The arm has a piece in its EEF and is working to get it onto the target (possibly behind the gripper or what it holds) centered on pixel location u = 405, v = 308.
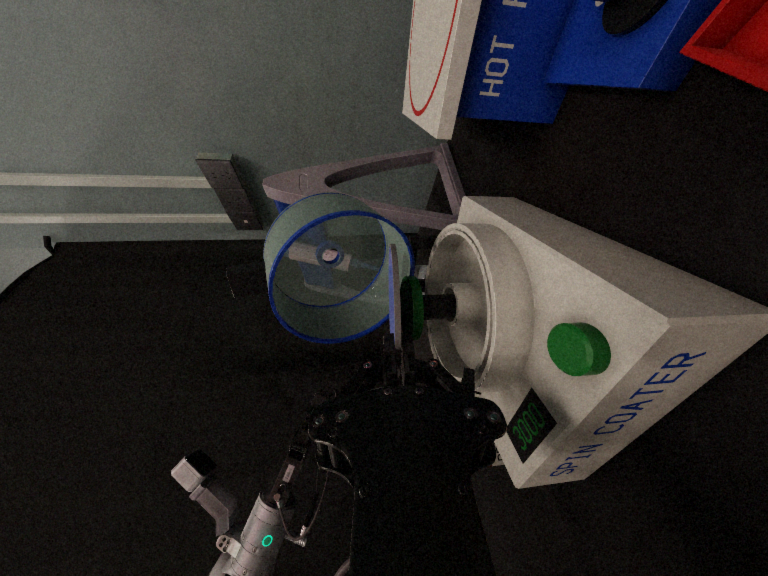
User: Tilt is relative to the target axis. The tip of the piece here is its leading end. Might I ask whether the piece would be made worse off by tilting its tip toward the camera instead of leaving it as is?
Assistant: Yes
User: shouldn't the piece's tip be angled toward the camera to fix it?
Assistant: no
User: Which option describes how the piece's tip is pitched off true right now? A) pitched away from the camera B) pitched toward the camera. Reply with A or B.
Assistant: B
